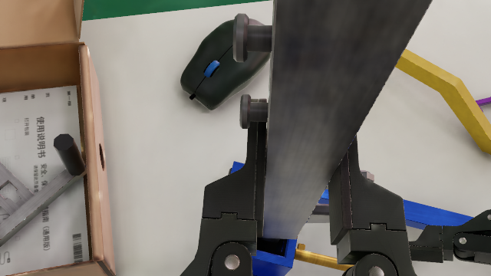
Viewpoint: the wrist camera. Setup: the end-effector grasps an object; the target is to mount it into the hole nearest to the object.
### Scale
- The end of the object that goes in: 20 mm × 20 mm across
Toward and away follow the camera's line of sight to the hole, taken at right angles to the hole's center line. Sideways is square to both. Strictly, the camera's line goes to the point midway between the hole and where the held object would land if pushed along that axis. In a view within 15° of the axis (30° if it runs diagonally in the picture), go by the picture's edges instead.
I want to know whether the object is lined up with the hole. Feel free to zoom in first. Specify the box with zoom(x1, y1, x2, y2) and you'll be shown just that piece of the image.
zoom(200, 110, 360, 270)
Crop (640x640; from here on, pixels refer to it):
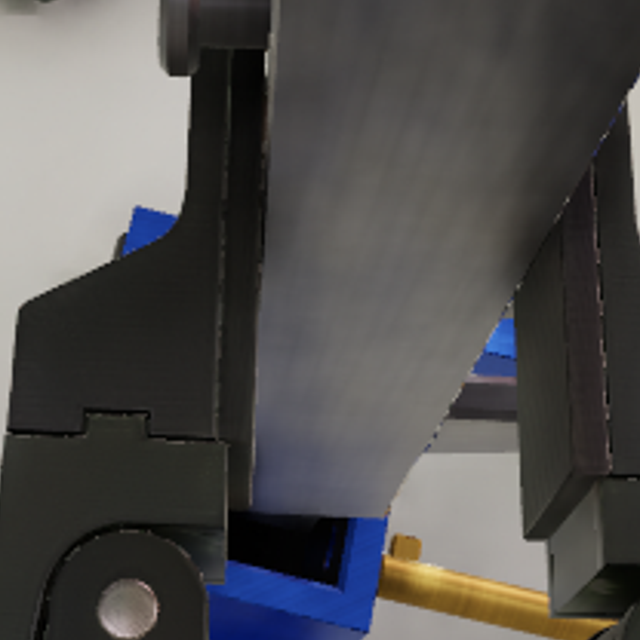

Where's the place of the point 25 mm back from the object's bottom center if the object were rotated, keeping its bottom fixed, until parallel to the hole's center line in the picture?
(354,386)

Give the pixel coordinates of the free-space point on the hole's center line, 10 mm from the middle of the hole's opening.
(296,485)

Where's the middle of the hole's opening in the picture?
(284,504)

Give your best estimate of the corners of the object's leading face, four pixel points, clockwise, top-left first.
(250,372), (389,379), (387,519), (244,512)

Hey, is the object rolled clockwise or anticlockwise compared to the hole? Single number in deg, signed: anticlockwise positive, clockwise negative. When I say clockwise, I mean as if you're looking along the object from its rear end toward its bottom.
9.8

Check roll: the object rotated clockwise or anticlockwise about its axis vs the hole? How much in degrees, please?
9.8° anticlockwise

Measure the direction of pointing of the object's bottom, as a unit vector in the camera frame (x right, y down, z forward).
[0.02, 0.35, 0.94]

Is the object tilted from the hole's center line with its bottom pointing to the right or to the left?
Right

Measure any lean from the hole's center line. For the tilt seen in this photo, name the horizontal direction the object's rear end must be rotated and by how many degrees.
Right, 3.1°

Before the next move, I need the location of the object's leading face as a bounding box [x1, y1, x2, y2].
[244, 372, 389, 519]

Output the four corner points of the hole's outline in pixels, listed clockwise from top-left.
(231,421), (364,455), (340,589), (202,554)

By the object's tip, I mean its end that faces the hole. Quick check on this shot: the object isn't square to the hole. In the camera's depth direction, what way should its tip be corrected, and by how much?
Toward the camera, 10.8°

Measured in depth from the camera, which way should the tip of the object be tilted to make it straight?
Toward the camera

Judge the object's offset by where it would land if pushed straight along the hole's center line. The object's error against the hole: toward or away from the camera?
Away

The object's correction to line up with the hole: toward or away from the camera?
Toward

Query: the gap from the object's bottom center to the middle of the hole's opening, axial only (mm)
21.9

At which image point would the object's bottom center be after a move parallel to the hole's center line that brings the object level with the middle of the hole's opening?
(291,489)

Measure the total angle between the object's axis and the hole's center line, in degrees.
11.2
